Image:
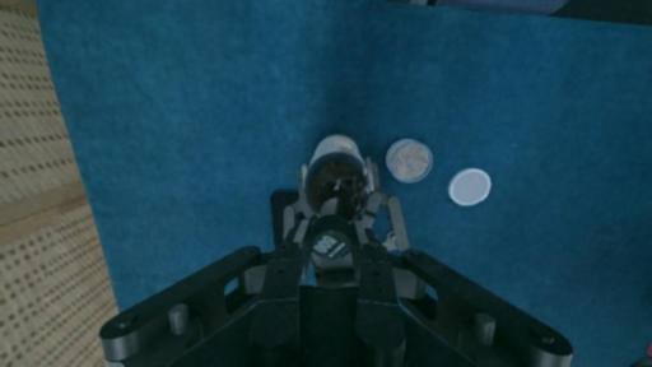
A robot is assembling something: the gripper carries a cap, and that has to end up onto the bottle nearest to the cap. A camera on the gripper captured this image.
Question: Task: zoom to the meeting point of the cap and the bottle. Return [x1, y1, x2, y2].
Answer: [260, 170, 390, 300]
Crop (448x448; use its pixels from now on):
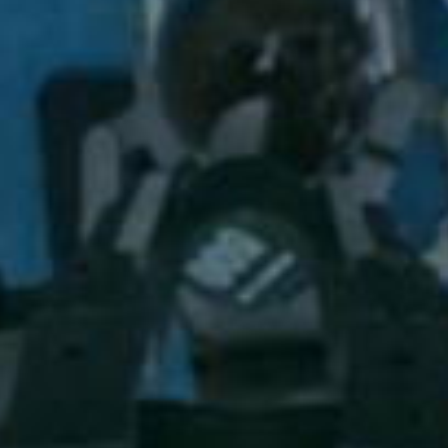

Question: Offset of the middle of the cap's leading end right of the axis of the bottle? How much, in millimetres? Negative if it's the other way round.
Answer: -3.4

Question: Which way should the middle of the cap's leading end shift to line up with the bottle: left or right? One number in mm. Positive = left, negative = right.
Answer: -3.4

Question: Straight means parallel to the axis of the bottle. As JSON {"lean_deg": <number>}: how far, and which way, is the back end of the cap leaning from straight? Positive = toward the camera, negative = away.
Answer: {"lean_deg": -14}

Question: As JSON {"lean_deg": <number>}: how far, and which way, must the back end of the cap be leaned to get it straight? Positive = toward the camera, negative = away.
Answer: {"lean_deg": 14}

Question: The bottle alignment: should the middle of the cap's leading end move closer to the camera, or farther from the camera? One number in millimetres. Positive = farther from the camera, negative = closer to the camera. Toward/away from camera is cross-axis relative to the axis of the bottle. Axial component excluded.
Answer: -8.1

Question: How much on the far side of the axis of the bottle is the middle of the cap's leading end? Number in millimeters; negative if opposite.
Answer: 8.1
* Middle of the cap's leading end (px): [247, 206]
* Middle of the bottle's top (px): [265, 150]
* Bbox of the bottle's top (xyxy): [209, 98, 322, 199]
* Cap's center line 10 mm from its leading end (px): [246, 243]
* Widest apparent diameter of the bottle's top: 113 px
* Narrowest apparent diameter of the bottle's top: 101 px
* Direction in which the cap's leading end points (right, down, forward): [0.04, -0.55, 0.83]
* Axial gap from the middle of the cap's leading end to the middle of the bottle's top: 9.6 mm
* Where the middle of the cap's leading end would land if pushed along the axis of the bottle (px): [248, 182]
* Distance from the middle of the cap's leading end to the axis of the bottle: 8.8 mm
